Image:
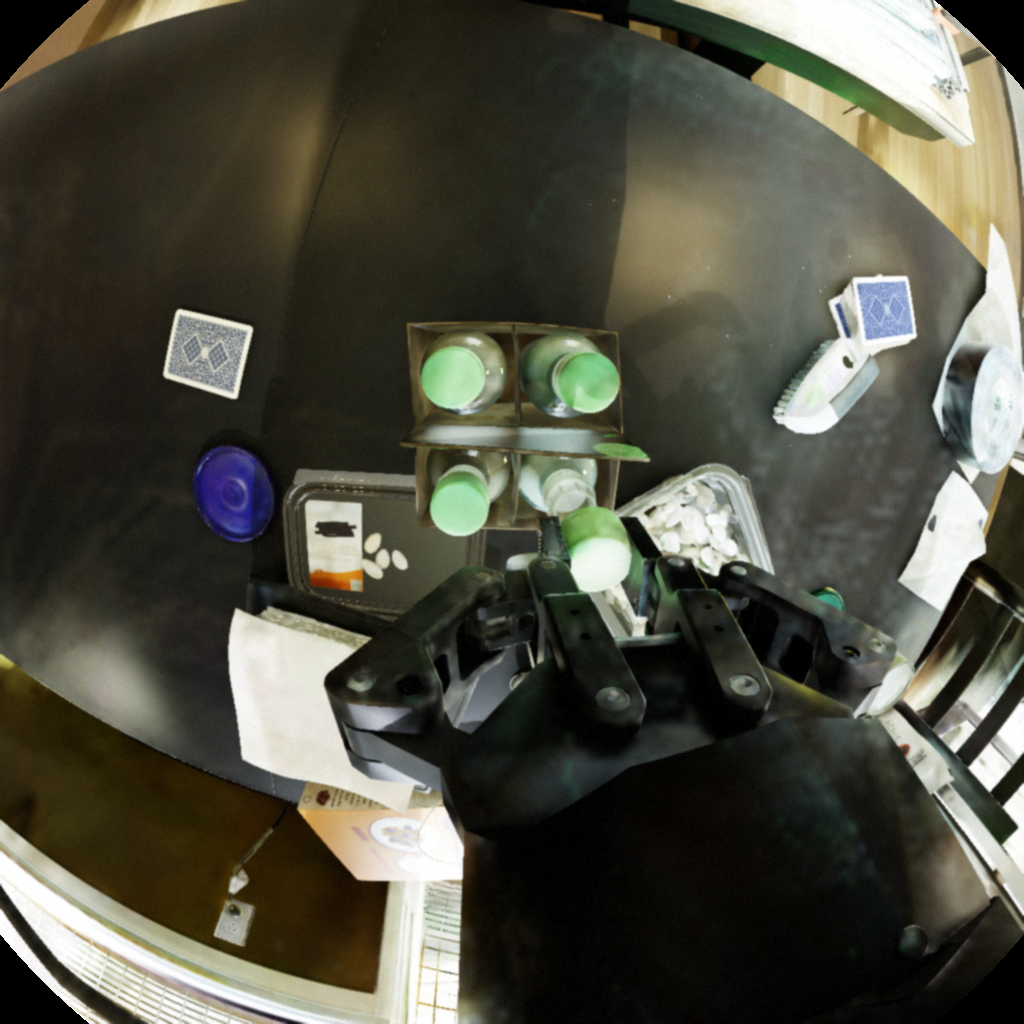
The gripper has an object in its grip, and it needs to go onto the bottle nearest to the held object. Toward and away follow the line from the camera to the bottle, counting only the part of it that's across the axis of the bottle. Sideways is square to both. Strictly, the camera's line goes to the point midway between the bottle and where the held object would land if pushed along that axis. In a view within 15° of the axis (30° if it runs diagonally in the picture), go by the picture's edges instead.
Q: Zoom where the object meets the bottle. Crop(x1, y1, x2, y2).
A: crop(510, 440, 680, 610)
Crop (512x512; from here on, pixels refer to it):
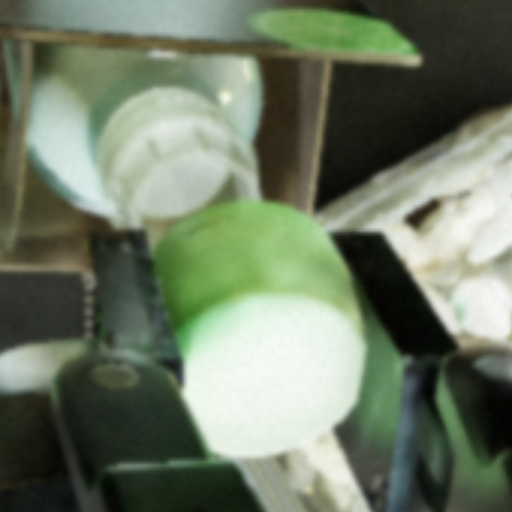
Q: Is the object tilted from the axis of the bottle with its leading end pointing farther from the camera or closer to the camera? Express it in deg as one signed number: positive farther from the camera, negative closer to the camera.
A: -11.7
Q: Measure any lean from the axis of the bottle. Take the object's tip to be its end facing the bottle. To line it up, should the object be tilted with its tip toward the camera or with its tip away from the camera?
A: Tilt it 11.7° with its tip away from the camera.
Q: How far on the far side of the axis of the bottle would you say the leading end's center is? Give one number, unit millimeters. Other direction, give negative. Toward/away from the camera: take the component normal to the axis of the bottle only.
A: -3
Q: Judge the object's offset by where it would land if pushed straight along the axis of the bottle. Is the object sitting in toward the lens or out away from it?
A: in
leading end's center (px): (240, 286)
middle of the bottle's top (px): (197, 215)
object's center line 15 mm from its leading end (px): (260, 364)
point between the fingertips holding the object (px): (229, 303)
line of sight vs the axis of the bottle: 21.7°
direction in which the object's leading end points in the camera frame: [-0.02, -0.55, 0.84]
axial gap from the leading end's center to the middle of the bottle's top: 34 mm
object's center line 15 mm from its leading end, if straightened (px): (265, 336)
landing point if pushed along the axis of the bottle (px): (194, 195)
